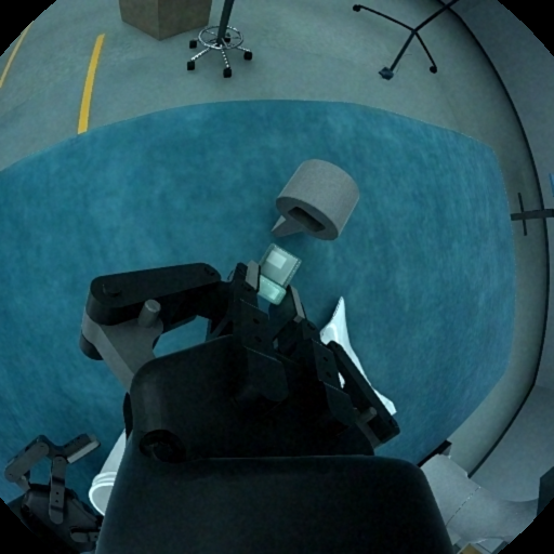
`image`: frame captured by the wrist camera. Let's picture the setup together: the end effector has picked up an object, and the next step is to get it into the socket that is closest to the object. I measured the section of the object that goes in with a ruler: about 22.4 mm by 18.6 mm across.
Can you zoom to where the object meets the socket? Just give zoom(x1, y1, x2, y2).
zoom(210, 180, 360, 330)
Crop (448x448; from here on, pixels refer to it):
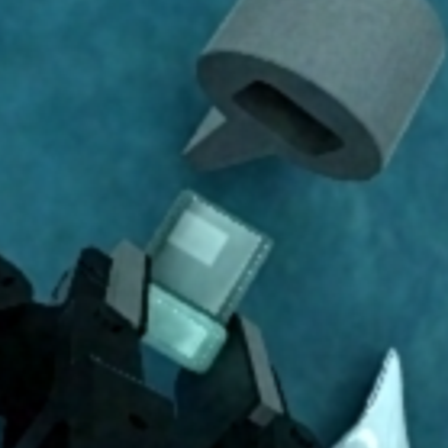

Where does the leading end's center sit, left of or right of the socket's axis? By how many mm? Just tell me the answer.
0 mm

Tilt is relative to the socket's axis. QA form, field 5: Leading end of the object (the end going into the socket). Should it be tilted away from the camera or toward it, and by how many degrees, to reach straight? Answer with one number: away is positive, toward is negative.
4.8°

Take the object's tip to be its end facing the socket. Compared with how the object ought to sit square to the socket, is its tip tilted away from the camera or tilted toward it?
Toward it

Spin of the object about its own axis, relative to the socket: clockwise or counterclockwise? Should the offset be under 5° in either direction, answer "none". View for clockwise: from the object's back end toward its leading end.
counterclockwise

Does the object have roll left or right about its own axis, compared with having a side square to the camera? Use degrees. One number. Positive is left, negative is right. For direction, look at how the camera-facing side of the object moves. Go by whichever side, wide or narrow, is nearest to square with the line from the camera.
+1.1

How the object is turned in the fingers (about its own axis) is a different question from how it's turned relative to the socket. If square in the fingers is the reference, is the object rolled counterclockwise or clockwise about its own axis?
counterclockwise

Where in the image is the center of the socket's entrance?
[287, 120]

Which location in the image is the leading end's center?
[227, 218]

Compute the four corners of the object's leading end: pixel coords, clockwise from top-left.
[183, 184], [276, 240], [266, 249], [183, 199]

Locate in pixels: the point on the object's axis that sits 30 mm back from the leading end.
[156, 336]

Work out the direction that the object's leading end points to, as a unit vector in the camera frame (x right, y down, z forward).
[0.51, -0.86, 0.05]

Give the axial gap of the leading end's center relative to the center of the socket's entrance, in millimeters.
28 mm

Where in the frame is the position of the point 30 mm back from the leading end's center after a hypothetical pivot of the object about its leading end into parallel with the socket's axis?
[155, 336]

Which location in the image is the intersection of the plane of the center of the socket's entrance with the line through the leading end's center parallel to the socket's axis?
[289, 117]

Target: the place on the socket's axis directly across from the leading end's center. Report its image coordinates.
[225, 220]

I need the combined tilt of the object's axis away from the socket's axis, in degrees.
4.8°
